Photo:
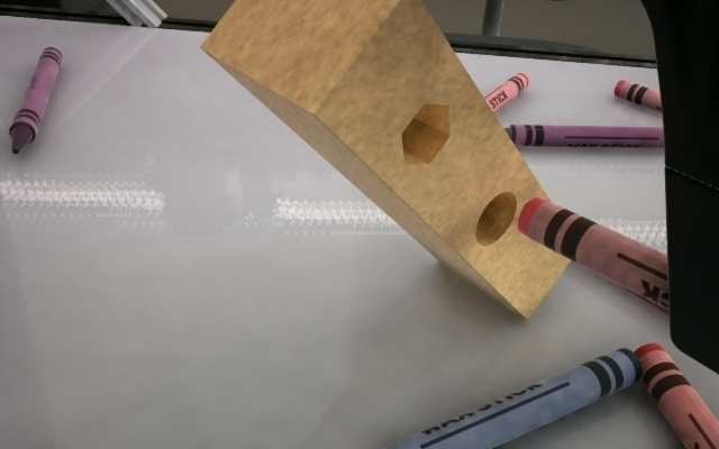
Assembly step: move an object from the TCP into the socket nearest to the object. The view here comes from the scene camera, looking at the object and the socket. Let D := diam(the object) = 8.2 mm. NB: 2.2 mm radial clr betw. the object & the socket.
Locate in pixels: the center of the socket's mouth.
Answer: (496, 219)
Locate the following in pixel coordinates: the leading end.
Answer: (528, 214)
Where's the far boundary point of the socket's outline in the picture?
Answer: (509, 226)
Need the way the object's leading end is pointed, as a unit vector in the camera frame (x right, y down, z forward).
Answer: [-0.64, -0.40, 0.65]
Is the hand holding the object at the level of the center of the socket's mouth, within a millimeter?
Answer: no
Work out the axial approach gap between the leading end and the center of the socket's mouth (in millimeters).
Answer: 7
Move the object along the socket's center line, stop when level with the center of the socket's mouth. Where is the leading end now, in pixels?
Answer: (501, 199)
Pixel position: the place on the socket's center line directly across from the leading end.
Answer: (523, 234)
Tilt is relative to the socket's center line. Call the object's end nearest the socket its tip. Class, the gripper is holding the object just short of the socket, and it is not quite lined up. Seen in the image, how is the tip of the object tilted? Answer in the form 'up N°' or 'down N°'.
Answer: down 3°
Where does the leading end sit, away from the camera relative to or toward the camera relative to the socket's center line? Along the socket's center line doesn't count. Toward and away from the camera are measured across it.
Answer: toward
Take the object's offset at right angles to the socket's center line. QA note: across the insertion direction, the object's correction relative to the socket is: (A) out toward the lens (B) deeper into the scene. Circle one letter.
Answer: B
